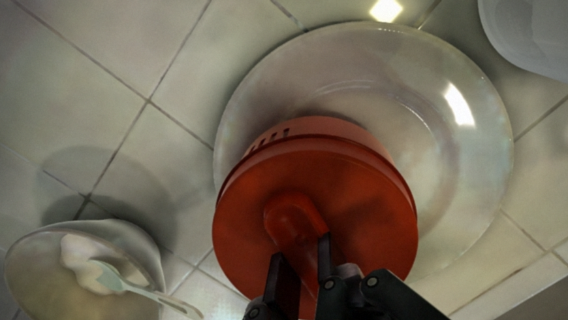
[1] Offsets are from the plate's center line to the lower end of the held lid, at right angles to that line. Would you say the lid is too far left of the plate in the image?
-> Yes
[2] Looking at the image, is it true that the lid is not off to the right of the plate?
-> Yes
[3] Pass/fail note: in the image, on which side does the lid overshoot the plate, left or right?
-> Left
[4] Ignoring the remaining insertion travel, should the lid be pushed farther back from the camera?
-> No.
